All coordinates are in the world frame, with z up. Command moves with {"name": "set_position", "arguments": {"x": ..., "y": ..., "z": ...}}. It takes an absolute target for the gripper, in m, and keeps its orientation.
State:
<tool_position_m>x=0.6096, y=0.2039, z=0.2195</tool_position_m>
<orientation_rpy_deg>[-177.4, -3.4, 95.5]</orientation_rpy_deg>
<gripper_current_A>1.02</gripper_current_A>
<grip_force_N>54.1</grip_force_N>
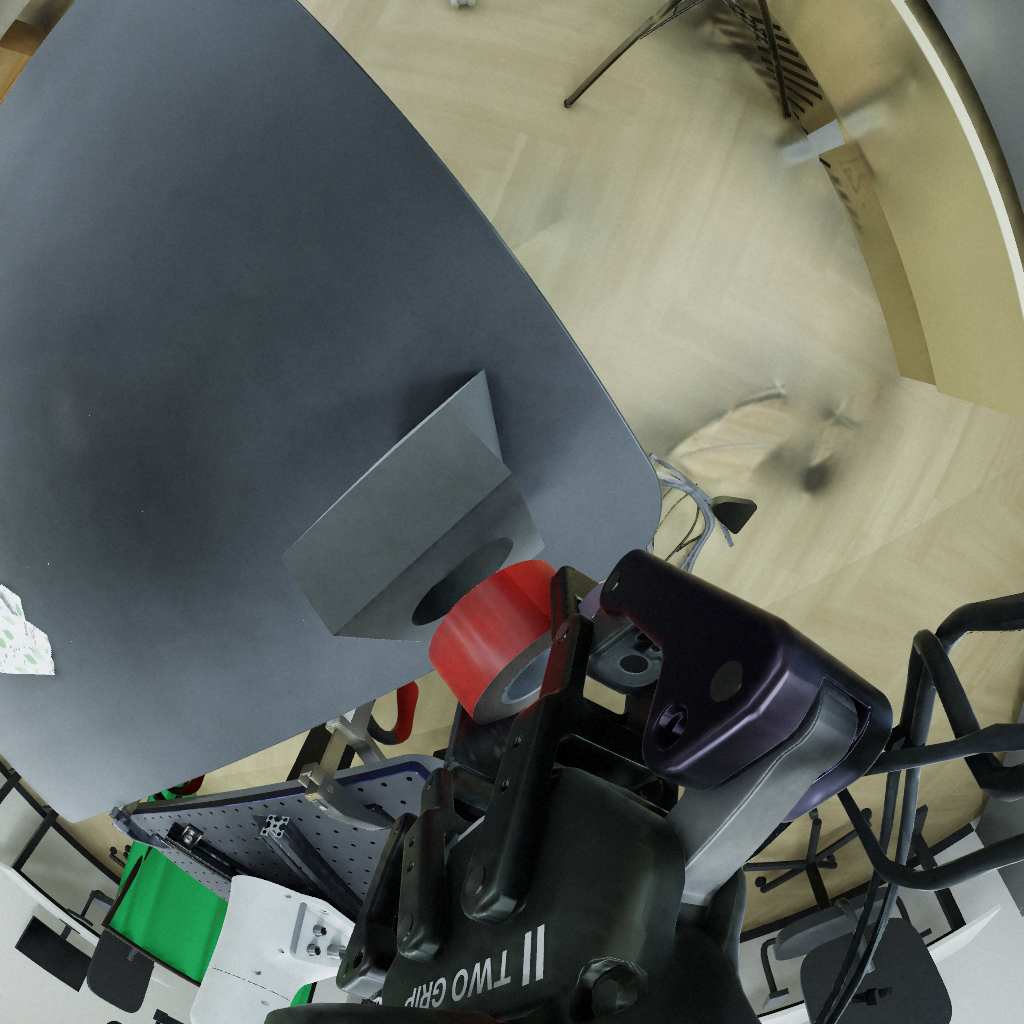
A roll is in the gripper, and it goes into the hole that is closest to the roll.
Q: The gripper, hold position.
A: {"name": "set_position", "arguments": {"x": 0.6096, "y": 0.2039, "z": 0.2195}}
